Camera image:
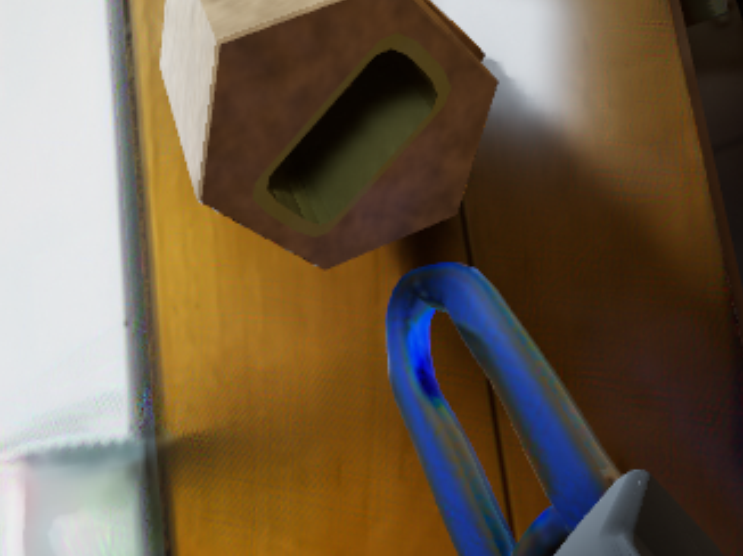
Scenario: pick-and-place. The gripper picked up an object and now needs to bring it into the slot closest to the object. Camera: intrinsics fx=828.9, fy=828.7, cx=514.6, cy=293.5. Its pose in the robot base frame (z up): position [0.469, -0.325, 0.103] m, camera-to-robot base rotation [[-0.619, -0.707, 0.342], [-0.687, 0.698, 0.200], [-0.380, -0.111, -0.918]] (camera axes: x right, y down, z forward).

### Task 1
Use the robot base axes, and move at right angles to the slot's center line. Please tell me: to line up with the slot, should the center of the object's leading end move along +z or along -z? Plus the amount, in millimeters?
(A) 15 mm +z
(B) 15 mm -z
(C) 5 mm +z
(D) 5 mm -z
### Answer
A
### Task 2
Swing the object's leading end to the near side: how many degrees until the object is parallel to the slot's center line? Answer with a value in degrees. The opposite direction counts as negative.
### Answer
-12.6
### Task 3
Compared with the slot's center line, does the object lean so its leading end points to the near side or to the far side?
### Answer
near side
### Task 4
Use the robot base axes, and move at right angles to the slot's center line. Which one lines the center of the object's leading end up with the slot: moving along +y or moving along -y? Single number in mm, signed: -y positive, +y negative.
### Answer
10
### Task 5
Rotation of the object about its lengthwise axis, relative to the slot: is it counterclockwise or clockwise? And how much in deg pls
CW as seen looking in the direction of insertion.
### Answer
counterclockwise, 0.4 degrees
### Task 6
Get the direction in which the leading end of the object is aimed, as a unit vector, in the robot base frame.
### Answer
[0.97, -0.11, -0.23]
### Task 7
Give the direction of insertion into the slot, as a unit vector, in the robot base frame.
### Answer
[0.91, 0.00, -0.41]
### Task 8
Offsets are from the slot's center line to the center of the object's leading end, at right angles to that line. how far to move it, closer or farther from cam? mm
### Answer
closer, 19 mm
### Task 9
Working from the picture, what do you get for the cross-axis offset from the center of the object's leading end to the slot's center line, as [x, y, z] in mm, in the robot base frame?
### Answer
[6.9, -9.6, 15.4]
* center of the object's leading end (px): (414, 278)
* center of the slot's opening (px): (354, 140)
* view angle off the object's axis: 54.6 degrees
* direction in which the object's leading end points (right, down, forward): [-0.43, -0.74, 0.52]
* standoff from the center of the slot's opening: 10 mm
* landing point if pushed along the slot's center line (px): (393, 241)
